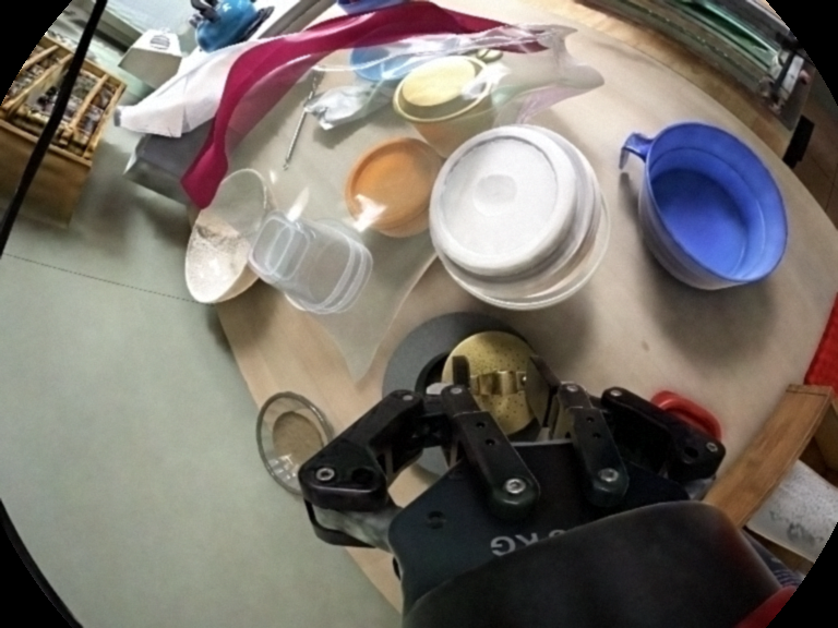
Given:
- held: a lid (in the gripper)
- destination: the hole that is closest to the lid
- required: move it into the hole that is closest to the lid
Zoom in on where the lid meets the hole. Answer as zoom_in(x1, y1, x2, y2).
zoom_in(380, 230, 680, 530)
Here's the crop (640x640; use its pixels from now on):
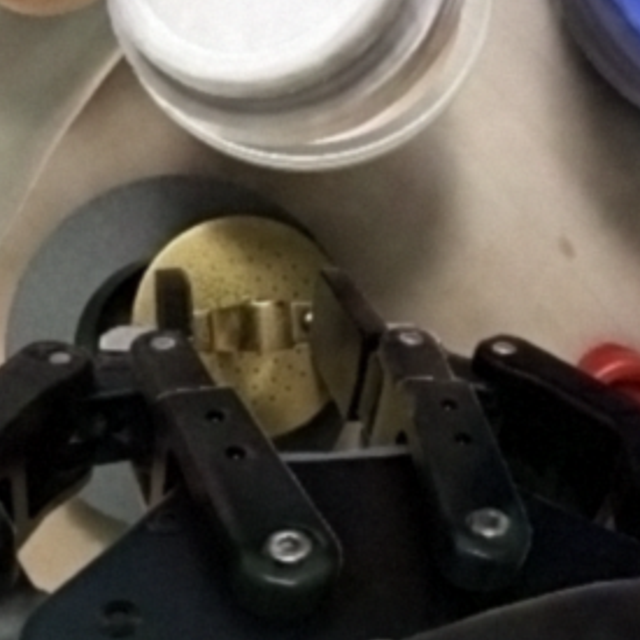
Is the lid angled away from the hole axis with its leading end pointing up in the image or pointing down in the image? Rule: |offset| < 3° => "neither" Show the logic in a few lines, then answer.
Leading end at [244, 329]
30 mm back along its center line: [270, 317]
If it were straight, that would be at [223, 338]
The difference has a component of 19.9 px up in the image
At about 4.63 px/mm, that's 19.9 / 4.63 = 4.3 mm
Its rear end leans asin(4.3 / 30) = 8° that way, so its leading end points down in the image
Answer: Down
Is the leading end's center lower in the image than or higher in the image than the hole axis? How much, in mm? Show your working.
Leading end at [244, 329], hole at [169, 358]
Gap along the axis ≈ 16.1 mm
Pushed straight in, it lands at [253, 325]
Its miss has a component of 33.4 px up in the image
Scale that way ≈ 3.49 px/mm
Offset = 33.4 / 3.49 = 9.6 mm
Answer: Higher, 9.6 mm
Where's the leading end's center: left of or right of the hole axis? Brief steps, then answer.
Leading end at [244, 329], hole at [169, 358]
Gap along the axis ≈ 16.1 mm
Pushed straight in, it lands at [253, 325]
Its miss has a component of 83.7 px right
Scale that way ≈ 3.45 px/mm
Offset = 83.7 / 3.45 = 24.3 mm
Answer: Right
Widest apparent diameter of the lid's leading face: 225 px
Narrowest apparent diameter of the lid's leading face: 218 px
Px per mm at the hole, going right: 3.4
